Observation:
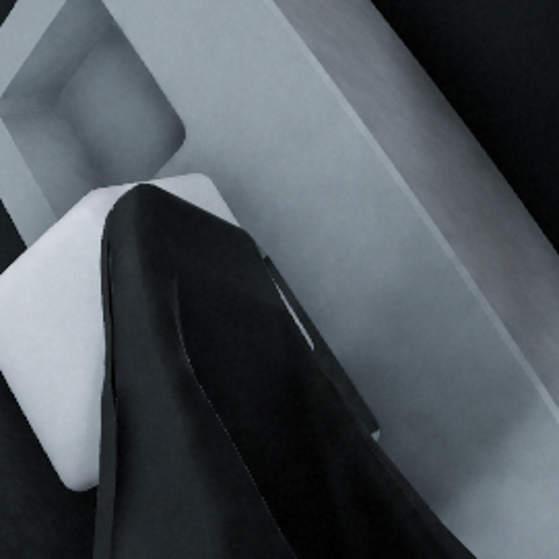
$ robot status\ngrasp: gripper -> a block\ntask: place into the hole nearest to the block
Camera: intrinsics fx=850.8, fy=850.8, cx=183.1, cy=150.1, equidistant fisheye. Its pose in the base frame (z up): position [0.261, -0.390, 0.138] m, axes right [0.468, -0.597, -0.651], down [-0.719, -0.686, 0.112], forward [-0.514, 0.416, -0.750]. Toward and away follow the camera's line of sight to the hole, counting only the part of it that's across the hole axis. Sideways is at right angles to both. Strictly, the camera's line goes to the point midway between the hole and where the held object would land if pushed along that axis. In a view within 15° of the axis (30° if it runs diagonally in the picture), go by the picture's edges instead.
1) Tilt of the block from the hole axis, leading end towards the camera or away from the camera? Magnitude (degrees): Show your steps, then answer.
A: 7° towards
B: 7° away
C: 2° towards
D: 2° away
If it were straight, the block would be seen about 44° from end-on
It's seen about 37° from end-on
Its rear end leans 44 - 37 = 7° towards the camera, so its leading end points away from the camera
Answer: B
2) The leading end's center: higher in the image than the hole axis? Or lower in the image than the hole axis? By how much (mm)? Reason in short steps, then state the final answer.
Leading end at (193, 311), hole at (245, 388)
Gap along the axis ≈ 7.5 mm
Pushed straight in, it lands at (223, 300)
Its miss has a component of 89.2 px up in the image
Scale that way ≈ 6.06 px/mm
Offset = 89.2 / 6.06 = 14.7 mm
Answer: Higher, 14.7 mm
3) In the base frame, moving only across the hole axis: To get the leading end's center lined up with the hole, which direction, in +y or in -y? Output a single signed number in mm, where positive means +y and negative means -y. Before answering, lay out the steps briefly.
Move down in the image ≈ 14.7 mm, along [-0.32, -0.95, 0.00]
Move away from the camera ≈ 3.8 mm, along [-0.95, 0.32, 0.00]
y: 14.7 × -0.95 + 3.8 × 0.32 = -12.7 mm
Answer: -12.7
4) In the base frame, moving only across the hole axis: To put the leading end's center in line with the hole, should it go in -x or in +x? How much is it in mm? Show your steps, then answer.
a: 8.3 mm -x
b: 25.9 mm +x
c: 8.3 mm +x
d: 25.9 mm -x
Move down in the image ≈ 14.7 mm, along [-0.32, -0.95, 0.00]
Move away from the camera ≈ 3.8 mm, along [-0.95, 0.32, 0.00]
x: 14.7 × -0.32 + 3.8 × -0.95 = -8.3 mm
Answer: a
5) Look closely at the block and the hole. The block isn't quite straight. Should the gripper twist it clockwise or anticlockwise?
anticlockwise
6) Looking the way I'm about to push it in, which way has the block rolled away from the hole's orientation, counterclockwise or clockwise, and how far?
Clockwise, 2°.
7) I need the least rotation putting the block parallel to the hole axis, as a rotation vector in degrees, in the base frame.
[-2, -6, 0]
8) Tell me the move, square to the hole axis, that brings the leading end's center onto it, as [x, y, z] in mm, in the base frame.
[-8.4, -12.7, 0.0]
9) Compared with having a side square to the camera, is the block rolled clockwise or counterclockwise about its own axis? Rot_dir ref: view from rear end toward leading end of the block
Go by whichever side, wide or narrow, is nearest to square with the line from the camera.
Counterclockwise
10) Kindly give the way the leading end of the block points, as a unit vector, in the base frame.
[-0.10, 0.04, -0.99]
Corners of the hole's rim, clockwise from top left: (129, 345), (256, 234), (387, 436), (234, 517)
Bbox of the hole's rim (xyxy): [129, 234, 387, 517]
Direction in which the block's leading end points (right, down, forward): [0.58, -0.06, 0.81]
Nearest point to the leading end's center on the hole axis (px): (216, 403)
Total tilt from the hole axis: 6°
